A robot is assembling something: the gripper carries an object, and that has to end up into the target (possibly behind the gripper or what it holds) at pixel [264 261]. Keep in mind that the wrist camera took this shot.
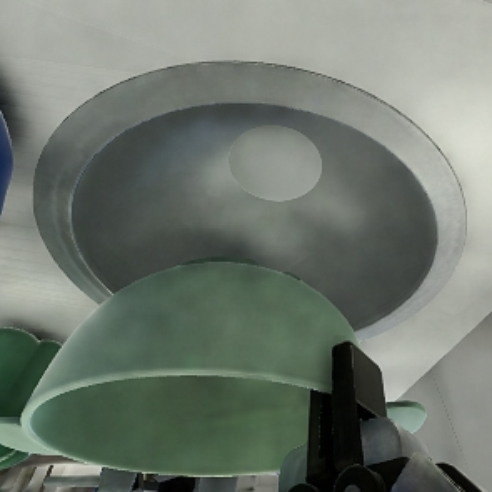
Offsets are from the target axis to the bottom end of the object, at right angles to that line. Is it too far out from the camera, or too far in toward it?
Too far out from the camera, 30 mm.
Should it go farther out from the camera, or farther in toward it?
Farther in toward the camera, 30 mm.
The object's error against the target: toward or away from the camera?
Away
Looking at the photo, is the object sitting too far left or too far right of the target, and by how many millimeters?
Too far left, 9 mm
